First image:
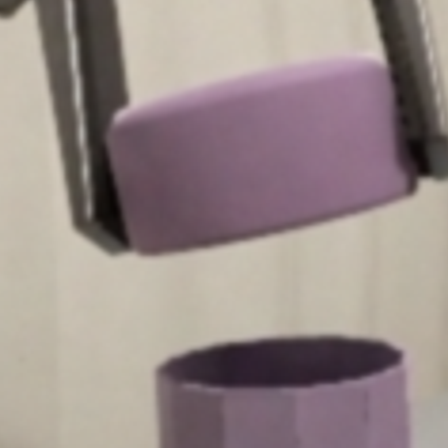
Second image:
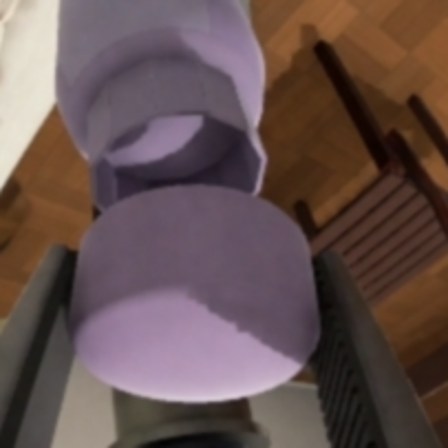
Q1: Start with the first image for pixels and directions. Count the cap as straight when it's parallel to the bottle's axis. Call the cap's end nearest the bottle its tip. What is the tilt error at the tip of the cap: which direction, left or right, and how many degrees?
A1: Right, 9°
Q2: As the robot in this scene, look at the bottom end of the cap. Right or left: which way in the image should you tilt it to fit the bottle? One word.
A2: left
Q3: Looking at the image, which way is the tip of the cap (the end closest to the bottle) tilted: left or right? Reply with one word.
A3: right
